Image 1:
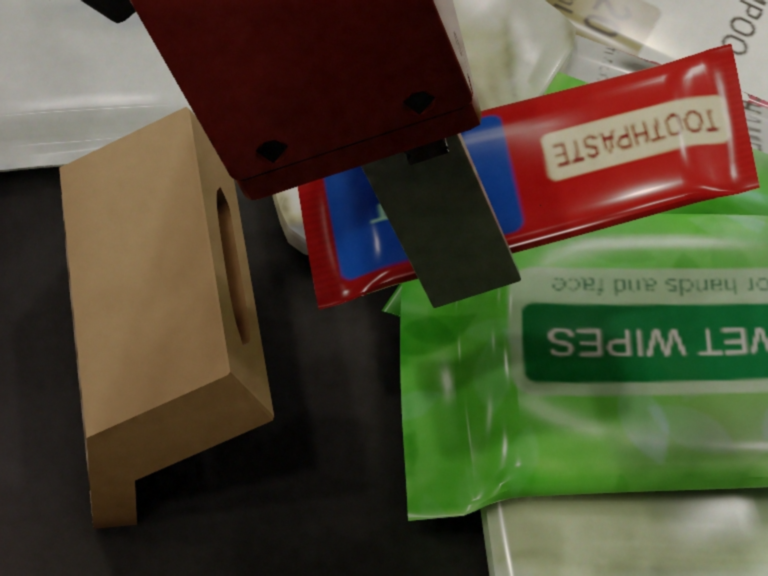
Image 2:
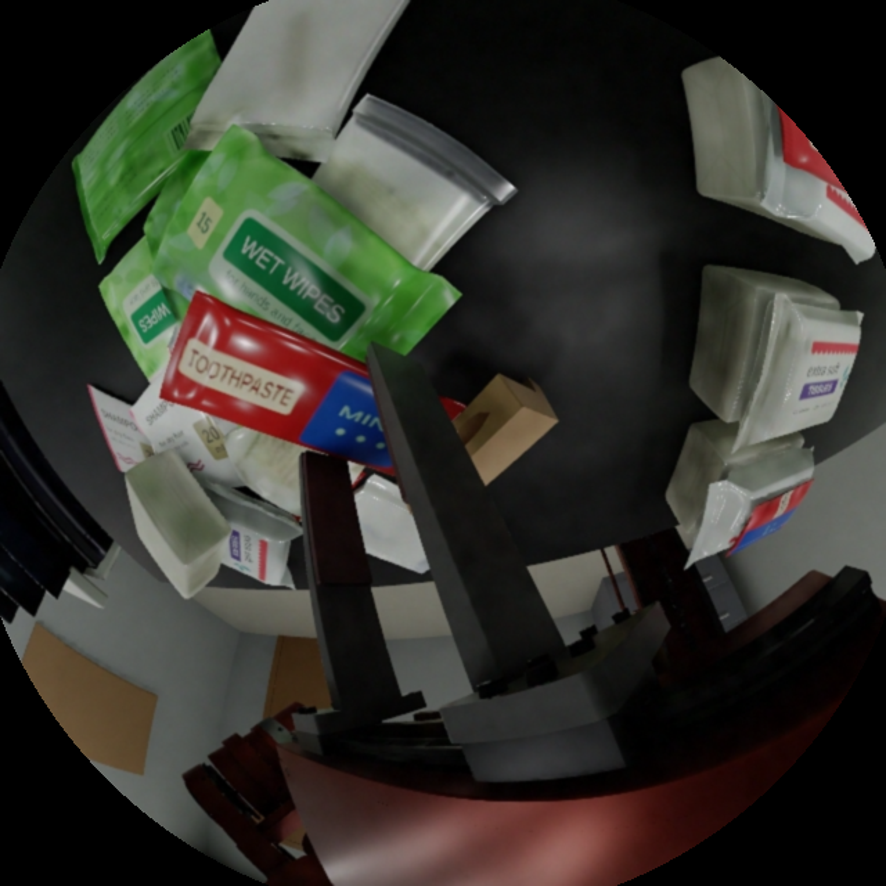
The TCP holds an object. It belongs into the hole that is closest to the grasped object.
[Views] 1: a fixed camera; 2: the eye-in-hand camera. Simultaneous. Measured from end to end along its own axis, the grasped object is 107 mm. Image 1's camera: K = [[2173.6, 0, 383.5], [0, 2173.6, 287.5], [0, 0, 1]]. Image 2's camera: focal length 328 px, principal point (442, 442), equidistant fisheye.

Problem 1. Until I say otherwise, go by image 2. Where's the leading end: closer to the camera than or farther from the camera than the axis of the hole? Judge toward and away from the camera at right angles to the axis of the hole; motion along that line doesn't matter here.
Closer
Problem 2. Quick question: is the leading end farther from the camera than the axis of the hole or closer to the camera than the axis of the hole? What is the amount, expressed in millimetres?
5.6 mm closer
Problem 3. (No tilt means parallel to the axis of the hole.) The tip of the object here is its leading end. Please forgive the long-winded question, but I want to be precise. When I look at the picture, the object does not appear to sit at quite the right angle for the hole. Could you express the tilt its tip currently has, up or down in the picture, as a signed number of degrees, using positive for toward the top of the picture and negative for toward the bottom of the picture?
-10°
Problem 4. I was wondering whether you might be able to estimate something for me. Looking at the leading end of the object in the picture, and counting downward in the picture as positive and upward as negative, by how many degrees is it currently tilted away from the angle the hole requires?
+10°
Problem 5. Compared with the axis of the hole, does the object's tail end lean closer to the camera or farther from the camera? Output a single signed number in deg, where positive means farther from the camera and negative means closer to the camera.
9
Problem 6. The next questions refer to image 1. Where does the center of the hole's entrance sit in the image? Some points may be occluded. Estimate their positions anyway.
(232, 264)
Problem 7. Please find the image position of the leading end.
(303, 231)
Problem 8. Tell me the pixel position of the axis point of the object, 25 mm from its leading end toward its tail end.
(408, 202)
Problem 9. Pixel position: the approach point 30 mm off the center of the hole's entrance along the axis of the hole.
(345, 212)
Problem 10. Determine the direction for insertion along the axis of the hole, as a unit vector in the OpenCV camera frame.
[-0.89, 0.40, 0.24]
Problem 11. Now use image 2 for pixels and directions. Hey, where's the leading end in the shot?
(429, 444)
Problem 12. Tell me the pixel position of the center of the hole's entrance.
(452, 447)
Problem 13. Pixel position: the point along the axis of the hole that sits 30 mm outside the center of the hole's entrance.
(404, 440)
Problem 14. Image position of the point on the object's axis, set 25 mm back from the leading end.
(377, 426)
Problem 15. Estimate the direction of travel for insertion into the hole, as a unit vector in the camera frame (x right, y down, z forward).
[0.68, 0.10, 0.73]
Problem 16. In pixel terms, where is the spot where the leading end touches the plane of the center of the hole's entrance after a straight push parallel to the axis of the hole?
(461, 448)
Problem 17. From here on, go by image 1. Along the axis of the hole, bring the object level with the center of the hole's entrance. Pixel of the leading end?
(225, 267)
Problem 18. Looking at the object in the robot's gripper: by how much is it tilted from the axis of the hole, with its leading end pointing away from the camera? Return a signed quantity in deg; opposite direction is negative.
-10
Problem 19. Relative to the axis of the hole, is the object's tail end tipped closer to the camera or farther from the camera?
Farther
